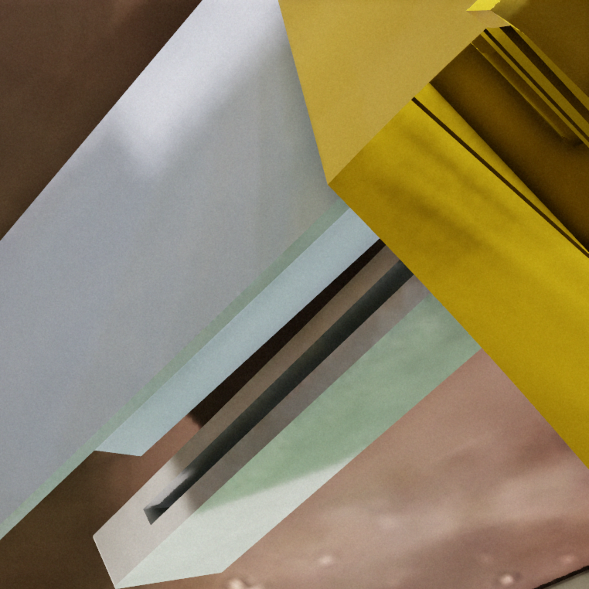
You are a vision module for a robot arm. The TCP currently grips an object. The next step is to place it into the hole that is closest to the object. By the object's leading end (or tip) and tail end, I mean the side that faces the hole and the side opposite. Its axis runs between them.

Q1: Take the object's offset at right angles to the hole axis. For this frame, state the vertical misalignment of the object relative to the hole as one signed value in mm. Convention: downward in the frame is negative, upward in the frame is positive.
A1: +8 mm
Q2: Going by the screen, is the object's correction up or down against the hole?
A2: The correction is down on the screen.
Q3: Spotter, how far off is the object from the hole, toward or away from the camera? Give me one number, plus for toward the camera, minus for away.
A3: +3 mm
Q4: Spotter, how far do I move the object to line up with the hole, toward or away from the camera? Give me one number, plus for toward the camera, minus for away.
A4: -3 mm
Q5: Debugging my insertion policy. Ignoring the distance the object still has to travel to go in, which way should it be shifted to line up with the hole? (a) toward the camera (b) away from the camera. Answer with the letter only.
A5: b
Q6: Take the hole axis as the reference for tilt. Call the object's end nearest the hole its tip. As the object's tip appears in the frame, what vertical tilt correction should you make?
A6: Tip tilted up
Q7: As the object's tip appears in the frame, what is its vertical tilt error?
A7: Tip tilted down
